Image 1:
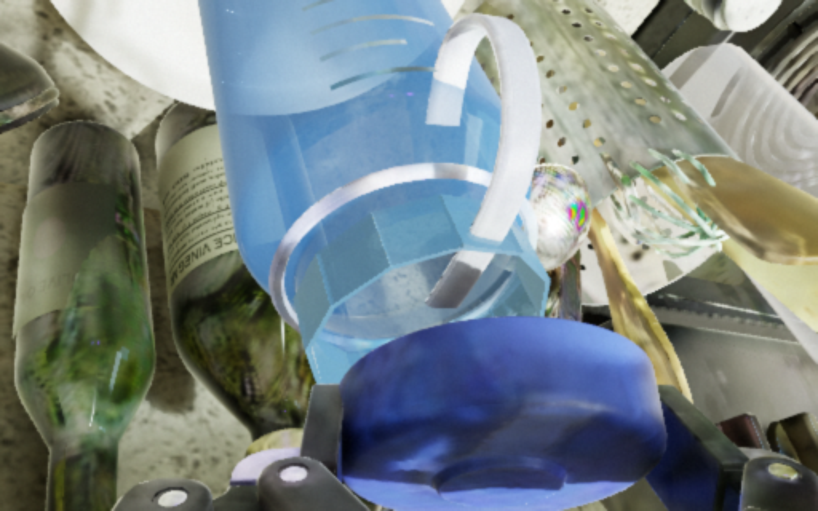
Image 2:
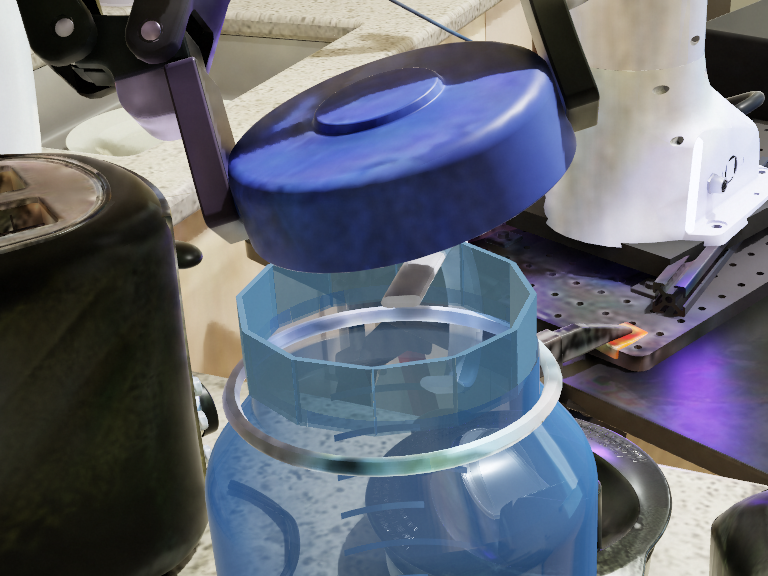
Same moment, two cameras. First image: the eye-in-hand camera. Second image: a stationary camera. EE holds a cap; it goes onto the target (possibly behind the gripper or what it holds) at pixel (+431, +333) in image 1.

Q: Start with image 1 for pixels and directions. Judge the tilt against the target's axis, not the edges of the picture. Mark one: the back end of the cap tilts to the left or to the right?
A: left
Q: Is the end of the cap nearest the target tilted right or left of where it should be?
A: right
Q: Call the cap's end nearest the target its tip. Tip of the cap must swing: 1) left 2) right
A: 1
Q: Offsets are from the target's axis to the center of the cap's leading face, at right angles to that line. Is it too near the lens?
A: Yes
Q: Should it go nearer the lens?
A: No
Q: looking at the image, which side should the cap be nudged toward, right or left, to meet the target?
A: left
